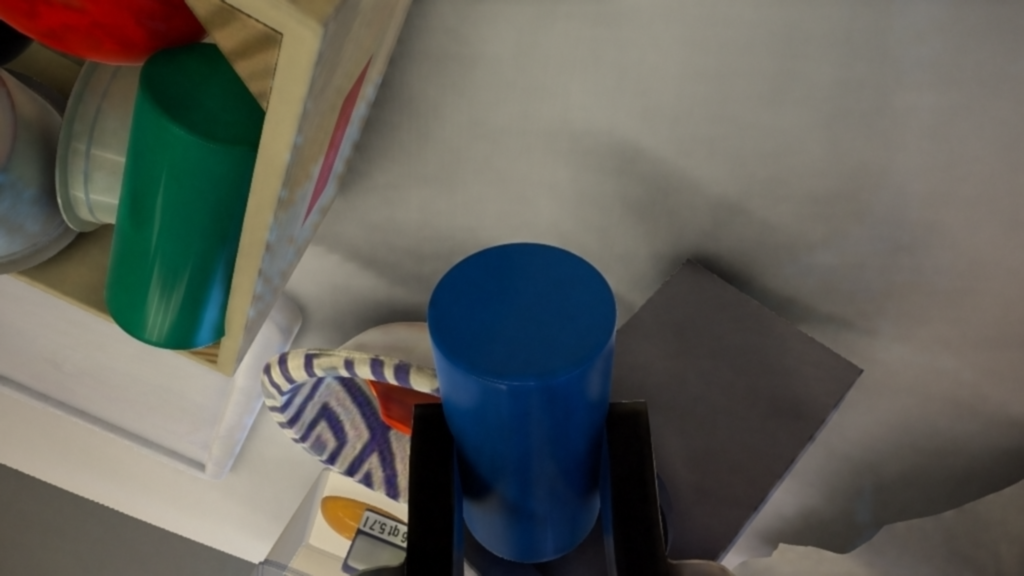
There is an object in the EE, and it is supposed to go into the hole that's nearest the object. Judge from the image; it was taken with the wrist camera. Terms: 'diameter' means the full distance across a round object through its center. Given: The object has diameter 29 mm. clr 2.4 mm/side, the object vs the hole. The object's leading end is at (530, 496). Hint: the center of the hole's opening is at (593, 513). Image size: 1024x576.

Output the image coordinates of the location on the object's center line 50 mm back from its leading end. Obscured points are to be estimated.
(523, 346)
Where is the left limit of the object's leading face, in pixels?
(461, 495)
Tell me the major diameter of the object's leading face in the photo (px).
139 px
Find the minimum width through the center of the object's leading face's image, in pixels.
126 px
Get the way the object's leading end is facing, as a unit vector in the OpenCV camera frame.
[0.04, 0.69, 0.73]
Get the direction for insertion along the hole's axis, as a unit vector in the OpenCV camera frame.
[0.06, 0.56, 0.82]
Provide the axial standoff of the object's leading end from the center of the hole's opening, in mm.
5.7 mm
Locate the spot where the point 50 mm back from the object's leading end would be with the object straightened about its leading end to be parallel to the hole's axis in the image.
(517, 387)
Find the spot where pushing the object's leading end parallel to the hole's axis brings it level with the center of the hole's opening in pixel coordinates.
(531, 505)
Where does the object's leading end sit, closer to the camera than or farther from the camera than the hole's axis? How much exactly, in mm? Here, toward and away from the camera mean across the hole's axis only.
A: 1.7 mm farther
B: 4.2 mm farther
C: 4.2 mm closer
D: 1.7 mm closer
A
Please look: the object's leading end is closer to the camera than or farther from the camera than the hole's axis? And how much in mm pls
farther, 1.7 mm
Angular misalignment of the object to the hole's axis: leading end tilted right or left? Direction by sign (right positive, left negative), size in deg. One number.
-1
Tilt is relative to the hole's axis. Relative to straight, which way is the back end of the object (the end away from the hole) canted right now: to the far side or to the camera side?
Far side
